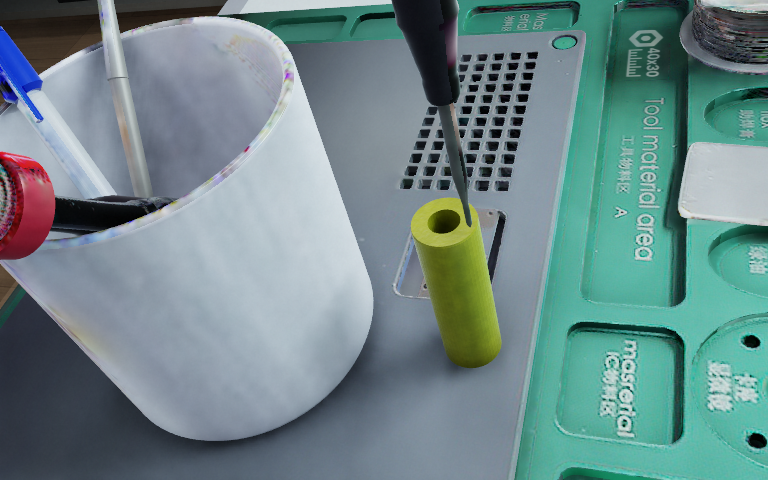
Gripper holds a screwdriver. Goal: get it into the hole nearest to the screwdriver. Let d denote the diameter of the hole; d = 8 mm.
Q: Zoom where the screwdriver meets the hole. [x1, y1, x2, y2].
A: [380, 130, 550, 300]
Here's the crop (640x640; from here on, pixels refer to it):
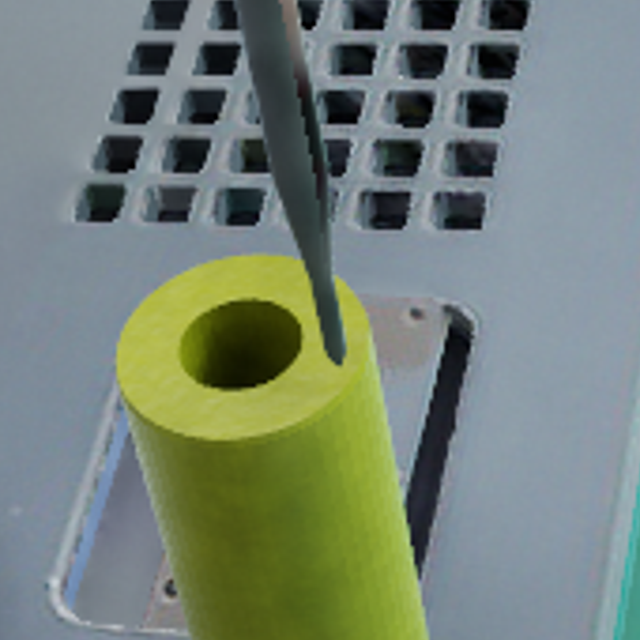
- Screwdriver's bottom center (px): (339, 365)
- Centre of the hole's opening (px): (240, 344)
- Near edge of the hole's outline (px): (249, 388)
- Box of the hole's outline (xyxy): [178, 298, 302, 390]
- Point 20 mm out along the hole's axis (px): (184, 108)
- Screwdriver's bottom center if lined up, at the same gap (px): (238, 334)
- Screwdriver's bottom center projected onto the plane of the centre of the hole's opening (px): (340, 374)
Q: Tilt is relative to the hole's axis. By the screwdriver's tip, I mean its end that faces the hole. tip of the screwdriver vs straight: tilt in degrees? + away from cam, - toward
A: -7°
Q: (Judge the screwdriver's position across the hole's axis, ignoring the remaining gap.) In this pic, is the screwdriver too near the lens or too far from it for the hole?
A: Too near
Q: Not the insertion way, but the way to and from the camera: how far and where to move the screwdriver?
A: 4.5 mm farther from the camera
